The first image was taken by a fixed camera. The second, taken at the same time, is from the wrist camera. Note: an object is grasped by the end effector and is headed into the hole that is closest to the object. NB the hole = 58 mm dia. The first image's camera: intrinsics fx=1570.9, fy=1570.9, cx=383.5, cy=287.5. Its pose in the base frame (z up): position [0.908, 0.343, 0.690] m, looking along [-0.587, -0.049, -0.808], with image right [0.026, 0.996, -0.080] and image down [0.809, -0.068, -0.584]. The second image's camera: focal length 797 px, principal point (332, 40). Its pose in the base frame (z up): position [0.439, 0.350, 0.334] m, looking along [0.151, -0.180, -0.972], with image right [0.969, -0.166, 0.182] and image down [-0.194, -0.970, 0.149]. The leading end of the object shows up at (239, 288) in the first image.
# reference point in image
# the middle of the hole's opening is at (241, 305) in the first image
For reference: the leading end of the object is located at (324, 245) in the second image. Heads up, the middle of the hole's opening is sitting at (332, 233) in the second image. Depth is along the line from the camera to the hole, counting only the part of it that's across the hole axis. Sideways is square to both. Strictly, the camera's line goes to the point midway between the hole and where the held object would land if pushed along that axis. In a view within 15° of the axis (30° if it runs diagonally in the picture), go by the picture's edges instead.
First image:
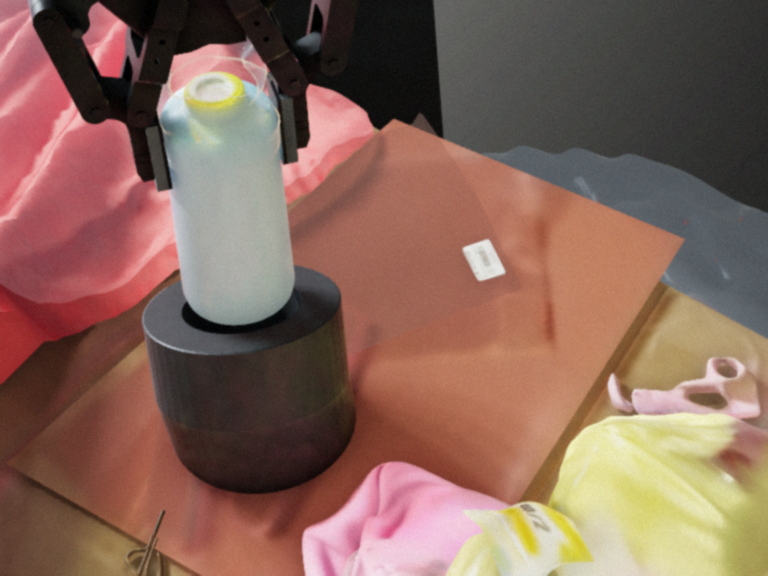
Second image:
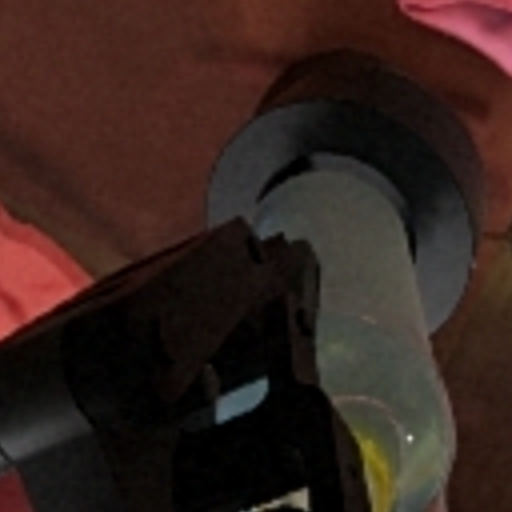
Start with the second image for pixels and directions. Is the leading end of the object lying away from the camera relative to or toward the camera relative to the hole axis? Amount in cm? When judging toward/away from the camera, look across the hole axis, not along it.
Toward, 0.01 cm
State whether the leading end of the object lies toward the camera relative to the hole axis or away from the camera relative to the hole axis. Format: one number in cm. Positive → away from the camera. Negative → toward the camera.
-0.01
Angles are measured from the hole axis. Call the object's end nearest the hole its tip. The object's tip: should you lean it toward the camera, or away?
toward
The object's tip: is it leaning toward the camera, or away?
away
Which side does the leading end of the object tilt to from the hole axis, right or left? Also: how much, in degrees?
Left, 12°
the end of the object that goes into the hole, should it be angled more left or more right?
right
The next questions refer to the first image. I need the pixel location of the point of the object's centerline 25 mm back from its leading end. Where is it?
(234, 250)
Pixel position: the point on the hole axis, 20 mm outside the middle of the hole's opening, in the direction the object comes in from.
(236, 268)
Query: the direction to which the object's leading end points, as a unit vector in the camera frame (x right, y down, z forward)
[0.03, 0.71, 0.70]
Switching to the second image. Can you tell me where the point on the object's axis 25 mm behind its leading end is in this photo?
(324, 277)
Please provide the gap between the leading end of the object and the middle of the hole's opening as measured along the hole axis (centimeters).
0.89 cm
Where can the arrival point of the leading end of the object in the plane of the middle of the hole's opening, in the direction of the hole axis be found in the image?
(332, 233)
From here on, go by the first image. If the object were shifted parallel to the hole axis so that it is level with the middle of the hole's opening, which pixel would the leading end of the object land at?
(241, 305)
